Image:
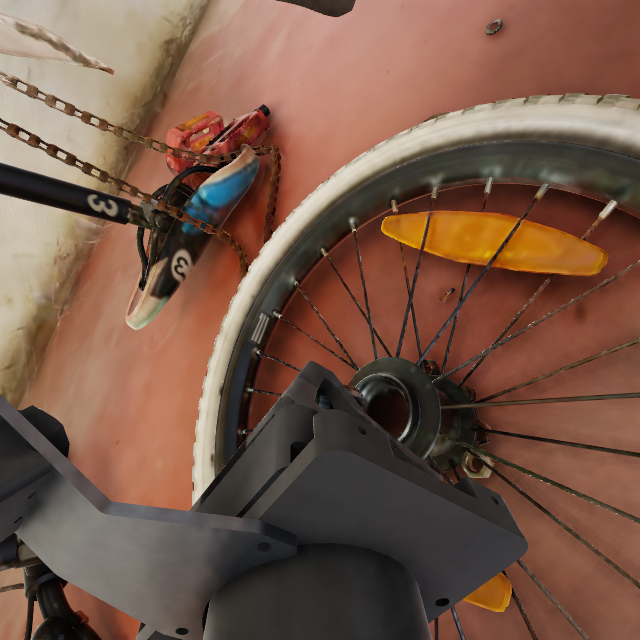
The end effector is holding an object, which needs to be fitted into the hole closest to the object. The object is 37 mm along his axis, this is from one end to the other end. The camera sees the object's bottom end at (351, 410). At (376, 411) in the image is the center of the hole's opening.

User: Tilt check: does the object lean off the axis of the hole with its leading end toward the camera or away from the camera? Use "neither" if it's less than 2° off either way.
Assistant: toward
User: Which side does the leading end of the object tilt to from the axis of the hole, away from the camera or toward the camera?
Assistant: toward
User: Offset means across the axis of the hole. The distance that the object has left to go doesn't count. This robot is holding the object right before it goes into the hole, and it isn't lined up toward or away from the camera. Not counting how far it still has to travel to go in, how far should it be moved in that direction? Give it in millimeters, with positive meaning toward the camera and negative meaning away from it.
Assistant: +13 mm
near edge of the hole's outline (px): (407, 417)
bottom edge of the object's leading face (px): (347, 432)
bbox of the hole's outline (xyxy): [348, 377, 407, 446]
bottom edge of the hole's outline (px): (370, 446)
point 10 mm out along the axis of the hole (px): (365, 409)
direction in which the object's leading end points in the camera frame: [0.73, 0.27, 0.63]
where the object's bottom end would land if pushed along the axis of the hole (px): (354, 410)
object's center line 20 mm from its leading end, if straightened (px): (327, 405)
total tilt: 7.4°
